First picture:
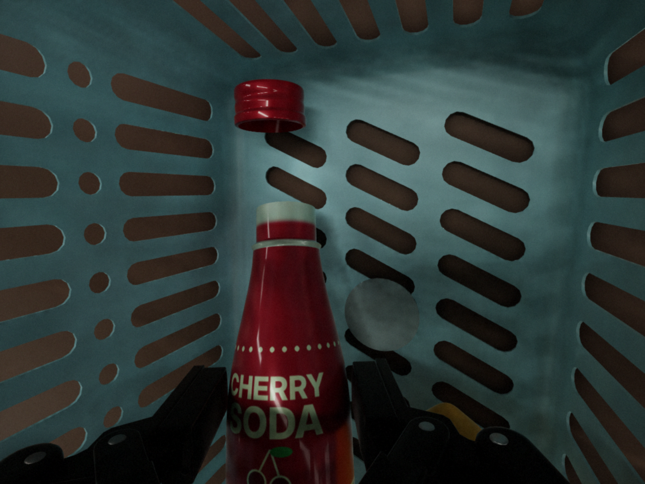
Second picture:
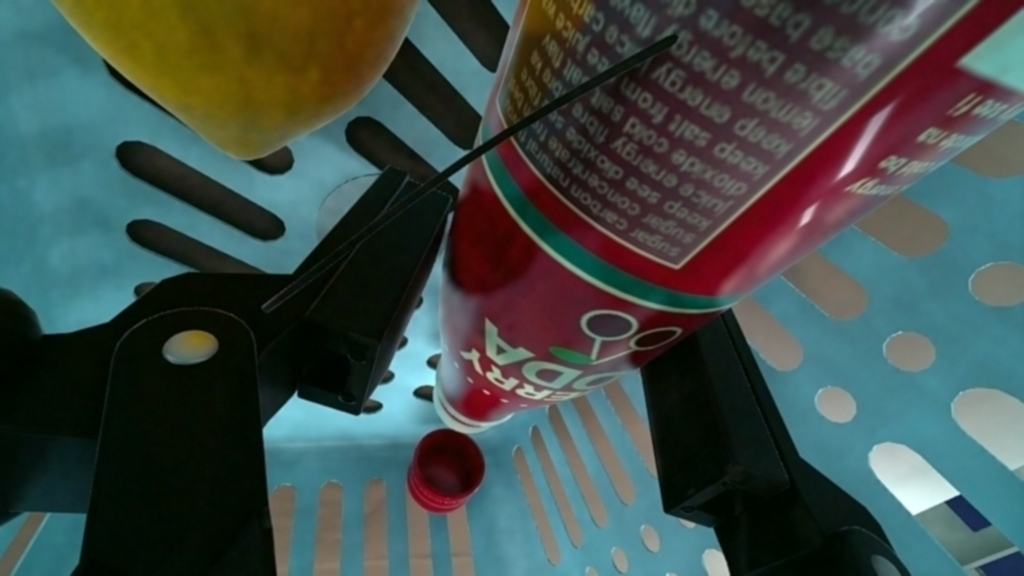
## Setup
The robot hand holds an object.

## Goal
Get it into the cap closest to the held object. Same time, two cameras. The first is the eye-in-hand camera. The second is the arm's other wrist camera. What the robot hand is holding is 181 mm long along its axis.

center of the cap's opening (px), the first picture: x=271, y=126
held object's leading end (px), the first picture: x=286, y=210
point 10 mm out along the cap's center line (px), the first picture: x=271, y=149
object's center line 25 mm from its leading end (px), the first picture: x=287, y=261
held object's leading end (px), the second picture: x=469, y=395
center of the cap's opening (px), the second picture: x=450, y=460
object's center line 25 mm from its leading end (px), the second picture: x=486, y=372
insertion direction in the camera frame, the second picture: [-0.37, 0.75, 0.55]
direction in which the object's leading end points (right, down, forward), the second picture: [-0.32, 0.53, 0.78]
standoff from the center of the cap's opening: 38.6 mm
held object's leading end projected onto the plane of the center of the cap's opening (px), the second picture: x=442, y=447
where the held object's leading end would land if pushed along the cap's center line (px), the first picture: x=282, y=128
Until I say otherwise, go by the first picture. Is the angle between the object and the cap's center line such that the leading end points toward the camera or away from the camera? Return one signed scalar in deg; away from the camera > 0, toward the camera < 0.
+18
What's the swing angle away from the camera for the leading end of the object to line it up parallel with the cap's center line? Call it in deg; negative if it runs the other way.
-18
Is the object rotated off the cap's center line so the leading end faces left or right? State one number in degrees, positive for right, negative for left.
+1
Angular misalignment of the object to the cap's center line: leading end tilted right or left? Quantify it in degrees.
1° right
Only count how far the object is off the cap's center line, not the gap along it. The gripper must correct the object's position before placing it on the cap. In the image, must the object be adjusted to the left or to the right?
To the left
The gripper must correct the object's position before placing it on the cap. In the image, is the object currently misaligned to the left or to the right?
To the right
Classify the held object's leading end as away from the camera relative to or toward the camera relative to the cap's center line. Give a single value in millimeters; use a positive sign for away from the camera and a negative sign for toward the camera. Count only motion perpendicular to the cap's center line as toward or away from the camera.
+4.1
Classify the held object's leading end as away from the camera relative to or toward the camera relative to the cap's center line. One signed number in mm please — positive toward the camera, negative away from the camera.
-4.1
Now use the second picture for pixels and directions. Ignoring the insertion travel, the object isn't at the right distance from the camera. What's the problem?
It's too far from the camera.
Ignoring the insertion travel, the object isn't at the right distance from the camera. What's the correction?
Bring it closer to the camera.
